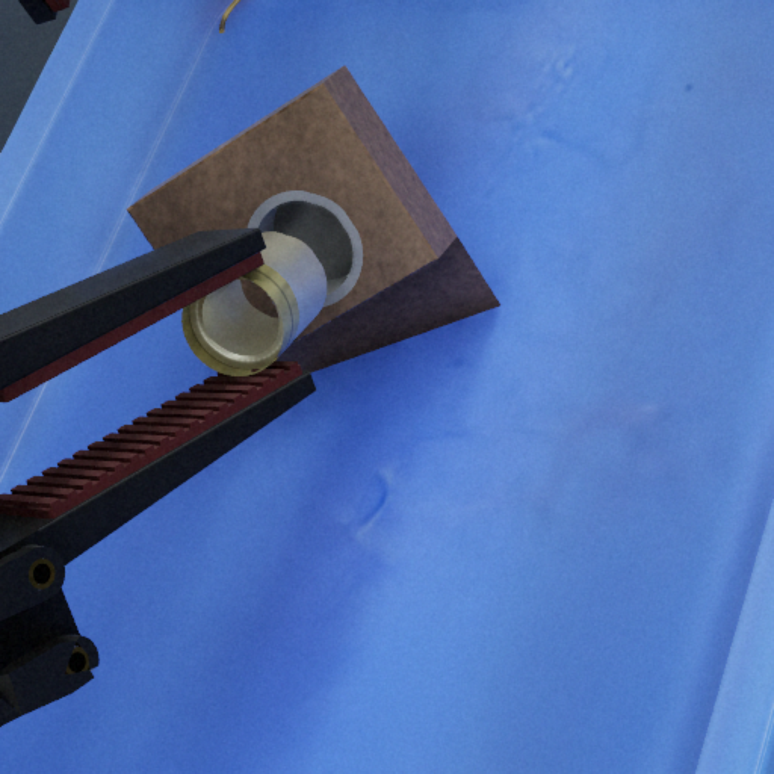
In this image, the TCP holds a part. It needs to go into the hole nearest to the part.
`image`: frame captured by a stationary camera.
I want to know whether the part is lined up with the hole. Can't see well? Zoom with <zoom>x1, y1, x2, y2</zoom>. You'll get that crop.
<zoom>220, 130, 430, 340</zoom>
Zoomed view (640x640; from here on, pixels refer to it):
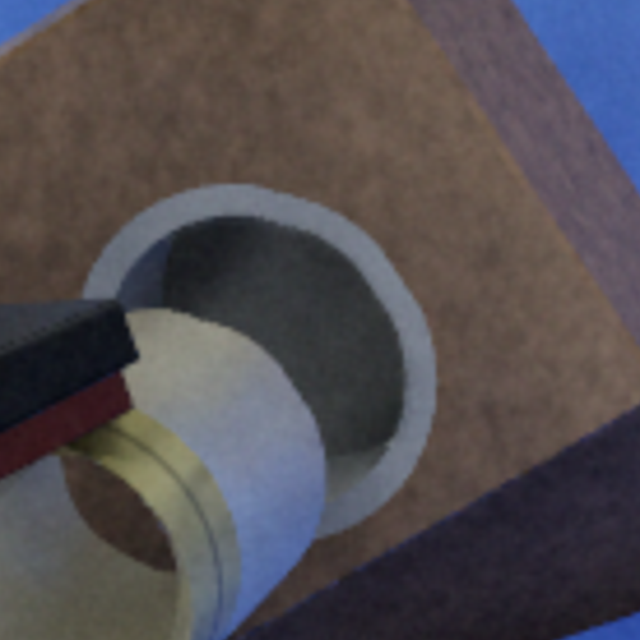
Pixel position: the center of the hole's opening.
[254, 365]
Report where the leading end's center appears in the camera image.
[175, 459]
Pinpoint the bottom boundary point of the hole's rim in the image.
[256, 513]
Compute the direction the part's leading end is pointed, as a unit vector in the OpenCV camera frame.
[0.28, -0.36, 0.89]
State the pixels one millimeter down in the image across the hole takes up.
12.3
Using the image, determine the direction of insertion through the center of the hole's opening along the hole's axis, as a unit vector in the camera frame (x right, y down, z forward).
[0.28, -0.36, 0.89]
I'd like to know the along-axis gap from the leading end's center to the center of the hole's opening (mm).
26.3 mm
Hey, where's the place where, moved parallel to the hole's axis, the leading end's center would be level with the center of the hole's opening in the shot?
[286, 348]
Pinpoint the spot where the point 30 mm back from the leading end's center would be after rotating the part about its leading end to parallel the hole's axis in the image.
[37, 598]
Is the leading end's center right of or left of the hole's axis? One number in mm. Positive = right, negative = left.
2.6
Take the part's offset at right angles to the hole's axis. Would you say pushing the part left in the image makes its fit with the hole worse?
No
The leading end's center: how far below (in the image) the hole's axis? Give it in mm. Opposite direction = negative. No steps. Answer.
-1.6
